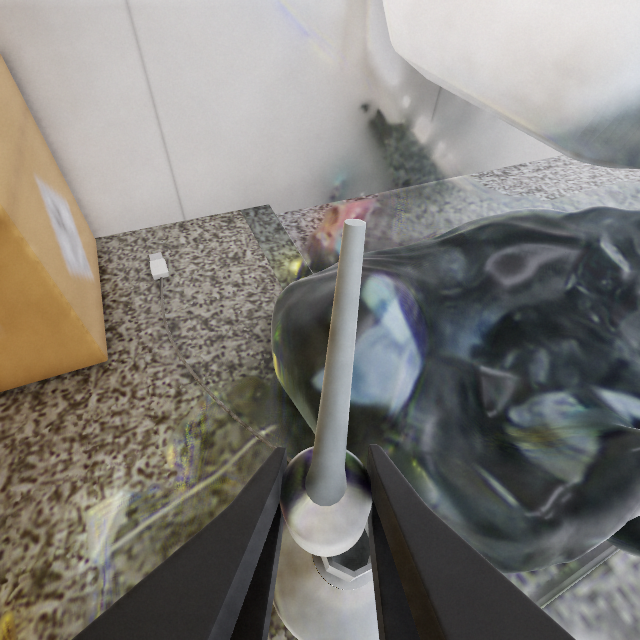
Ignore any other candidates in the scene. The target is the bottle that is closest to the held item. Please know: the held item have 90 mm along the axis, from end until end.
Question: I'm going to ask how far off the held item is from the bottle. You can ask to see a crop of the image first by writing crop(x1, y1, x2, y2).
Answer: crop(190, 380, 440, 630)
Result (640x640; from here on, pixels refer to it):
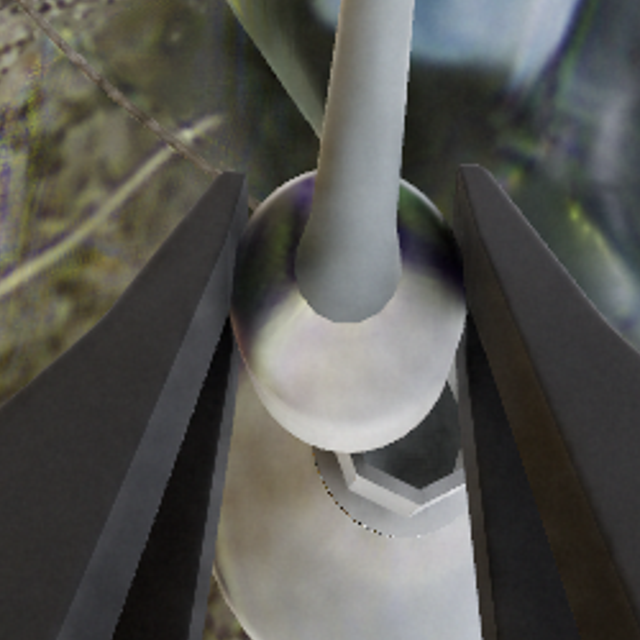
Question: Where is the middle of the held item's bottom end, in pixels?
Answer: [348, 328]
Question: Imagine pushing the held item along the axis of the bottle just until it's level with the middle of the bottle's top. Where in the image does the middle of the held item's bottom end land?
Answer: [344, 340]
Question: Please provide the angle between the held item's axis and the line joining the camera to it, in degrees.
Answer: 14°
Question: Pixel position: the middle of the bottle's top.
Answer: [415, 404]
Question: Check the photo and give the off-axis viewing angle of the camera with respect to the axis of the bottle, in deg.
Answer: 12°
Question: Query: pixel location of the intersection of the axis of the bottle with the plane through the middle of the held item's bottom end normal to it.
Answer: [421, 394]
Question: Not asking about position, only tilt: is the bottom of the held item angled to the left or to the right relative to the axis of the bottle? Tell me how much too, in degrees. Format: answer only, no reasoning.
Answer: Right, 4°
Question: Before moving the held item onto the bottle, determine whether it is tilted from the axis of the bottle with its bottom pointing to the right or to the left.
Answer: Right
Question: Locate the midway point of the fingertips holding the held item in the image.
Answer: [349, 211]
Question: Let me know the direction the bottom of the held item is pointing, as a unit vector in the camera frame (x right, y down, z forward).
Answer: [0.01, 0.66, 0.75]
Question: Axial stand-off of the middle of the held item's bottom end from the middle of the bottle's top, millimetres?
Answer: Hard to tell when looking along the axis: roughly 1 to 15 mm. A look from the side would help.
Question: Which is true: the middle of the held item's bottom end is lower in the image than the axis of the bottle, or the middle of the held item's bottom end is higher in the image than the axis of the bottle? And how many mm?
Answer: Higher, 6.8 mm
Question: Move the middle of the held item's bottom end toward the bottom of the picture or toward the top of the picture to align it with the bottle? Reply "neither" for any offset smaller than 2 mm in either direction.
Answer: Down
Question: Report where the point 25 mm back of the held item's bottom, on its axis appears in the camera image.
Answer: [347, 261]
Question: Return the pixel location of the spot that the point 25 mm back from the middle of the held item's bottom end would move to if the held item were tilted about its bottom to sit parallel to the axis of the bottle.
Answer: [365, 264]
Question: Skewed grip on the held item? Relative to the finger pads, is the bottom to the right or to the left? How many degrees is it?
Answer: Right, 1°
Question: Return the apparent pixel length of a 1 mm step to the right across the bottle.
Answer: 8.3
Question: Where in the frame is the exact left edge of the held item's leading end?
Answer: [243, 328]
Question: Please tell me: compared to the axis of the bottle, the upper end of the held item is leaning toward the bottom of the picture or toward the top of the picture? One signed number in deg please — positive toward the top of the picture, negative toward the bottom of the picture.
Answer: 1
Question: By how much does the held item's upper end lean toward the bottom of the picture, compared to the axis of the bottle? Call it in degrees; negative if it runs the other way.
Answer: -1
